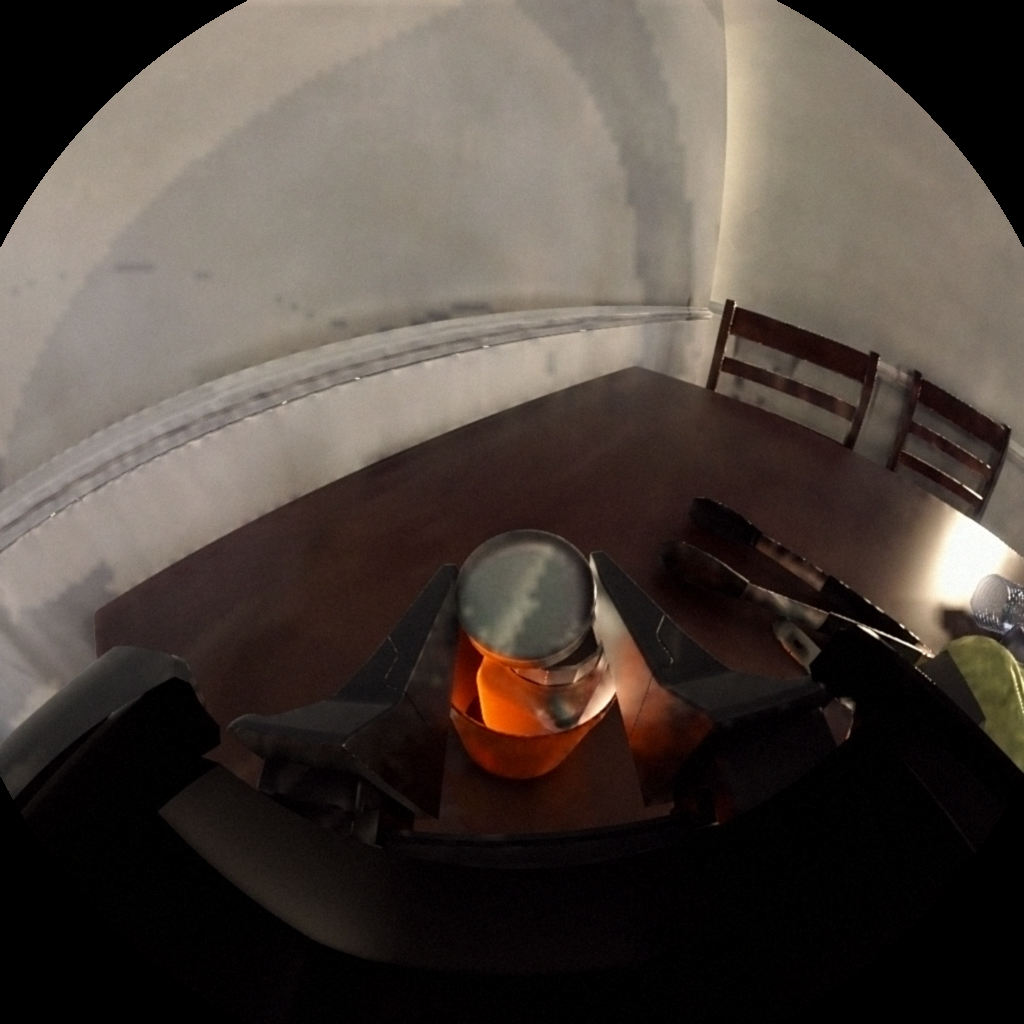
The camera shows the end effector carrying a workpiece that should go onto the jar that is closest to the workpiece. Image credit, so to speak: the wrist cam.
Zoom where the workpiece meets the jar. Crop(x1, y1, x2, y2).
crop(380, 510, 650, 780)
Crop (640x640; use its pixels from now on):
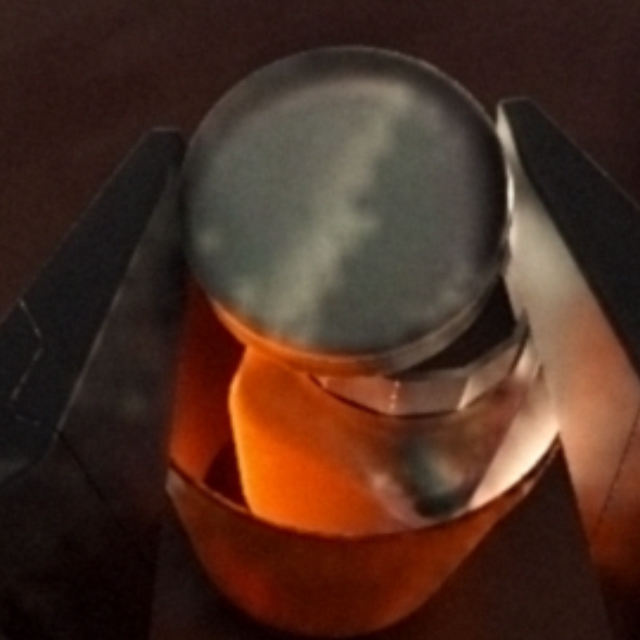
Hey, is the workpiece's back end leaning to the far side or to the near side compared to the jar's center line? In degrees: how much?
20° to the near side
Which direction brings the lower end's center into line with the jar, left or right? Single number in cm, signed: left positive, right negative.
-1.0
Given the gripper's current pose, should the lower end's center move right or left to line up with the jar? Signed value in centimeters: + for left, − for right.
-1.0
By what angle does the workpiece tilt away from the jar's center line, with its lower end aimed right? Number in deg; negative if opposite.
+4
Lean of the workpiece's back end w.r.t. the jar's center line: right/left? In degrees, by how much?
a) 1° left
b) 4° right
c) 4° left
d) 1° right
c
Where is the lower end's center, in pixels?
(348,225)
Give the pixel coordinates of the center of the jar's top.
(412,273)
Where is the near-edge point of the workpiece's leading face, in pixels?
(325,378)
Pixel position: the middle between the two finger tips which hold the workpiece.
(325,145)
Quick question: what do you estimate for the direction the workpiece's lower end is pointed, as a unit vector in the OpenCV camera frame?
[0.08, 0.57, 0.82]
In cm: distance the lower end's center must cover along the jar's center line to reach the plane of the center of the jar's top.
0.8 cm
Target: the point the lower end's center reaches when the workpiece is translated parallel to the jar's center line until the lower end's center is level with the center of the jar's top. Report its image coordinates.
(344,262)
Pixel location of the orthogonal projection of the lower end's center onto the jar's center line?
(419,237)
